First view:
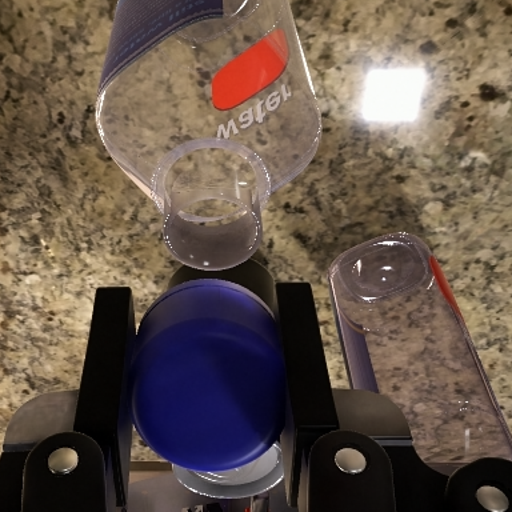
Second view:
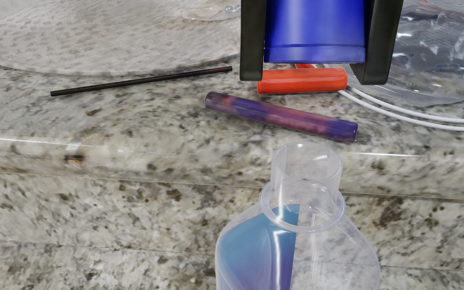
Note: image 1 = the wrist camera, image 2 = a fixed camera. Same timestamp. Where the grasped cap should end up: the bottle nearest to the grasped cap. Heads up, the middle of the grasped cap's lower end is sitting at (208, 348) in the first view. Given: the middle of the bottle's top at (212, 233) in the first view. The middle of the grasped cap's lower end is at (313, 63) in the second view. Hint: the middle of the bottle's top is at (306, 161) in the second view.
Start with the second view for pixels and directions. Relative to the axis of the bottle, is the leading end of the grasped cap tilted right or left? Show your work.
Leading end at (313, 63)
10 mm back along its center line: (315, 29)
If it were straight, that would be at (317, 31)
The difference has a component of 2.8 px left
At about 3.42 px/mm, that's 2.8 / 3.42 = 0.8 mm
Its back end leans asin(0.8 / 10) = 5° that way, so its leading end points right
Answer: right
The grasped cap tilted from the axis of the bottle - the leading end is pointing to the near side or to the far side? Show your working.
If it were straight, the grasped cap would be seen about 66° from end-on
It's seen about 91° from end-on
Its back end leans 91 - 66 = 25° to the far side, so its leading end points to the near side
Answer: near side
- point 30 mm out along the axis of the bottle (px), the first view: (216, 322)
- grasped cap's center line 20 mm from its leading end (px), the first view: (208, 394)
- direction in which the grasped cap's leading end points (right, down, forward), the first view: [0.06, -0.20, 0.98]
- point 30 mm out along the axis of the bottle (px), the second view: (316, 86)
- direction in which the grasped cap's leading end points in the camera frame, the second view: [-0.01, 0.98, 0.18]
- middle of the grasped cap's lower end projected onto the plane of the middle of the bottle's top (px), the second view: (302, 160)
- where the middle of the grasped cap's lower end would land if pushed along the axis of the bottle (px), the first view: (205, 232)
